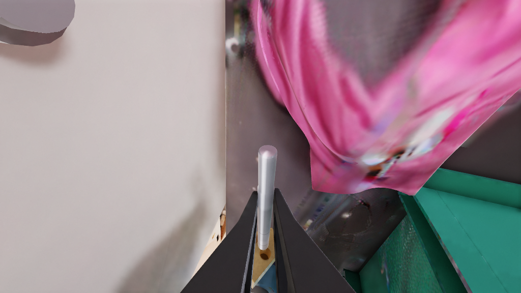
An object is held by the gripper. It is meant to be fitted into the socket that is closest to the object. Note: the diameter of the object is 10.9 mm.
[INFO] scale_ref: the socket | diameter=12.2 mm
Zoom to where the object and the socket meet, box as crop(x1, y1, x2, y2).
crop(210, 193, 310, 293)
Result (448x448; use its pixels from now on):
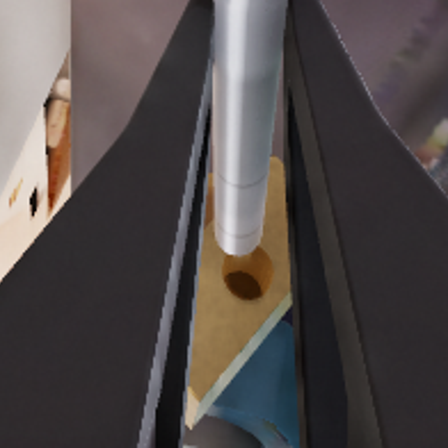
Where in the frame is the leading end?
(238, 230)
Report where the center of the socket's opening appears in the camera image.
(247, 271)
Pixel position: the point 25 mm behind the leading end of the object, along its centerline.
(240, 189)
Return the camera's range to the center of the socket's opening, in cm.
23.1 cm
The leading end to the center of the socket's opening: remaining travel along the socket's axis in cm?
1.56 cm
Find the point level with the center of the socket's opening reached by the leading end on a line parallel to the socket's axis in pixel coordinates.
(232, 252)
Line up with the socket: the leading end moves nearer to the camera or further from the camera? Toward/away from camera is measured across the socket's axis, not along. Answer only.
nearer
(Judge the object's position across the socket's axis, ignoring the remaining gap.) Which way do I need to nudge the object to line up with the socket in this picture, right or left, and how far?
Right, 4.7 mm
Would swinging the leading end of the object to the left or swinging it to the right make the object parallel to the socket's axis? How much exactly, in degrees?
4° left
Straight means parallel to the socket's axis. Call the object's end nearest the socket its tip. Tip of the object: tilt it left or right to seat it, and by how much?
Left by 4°
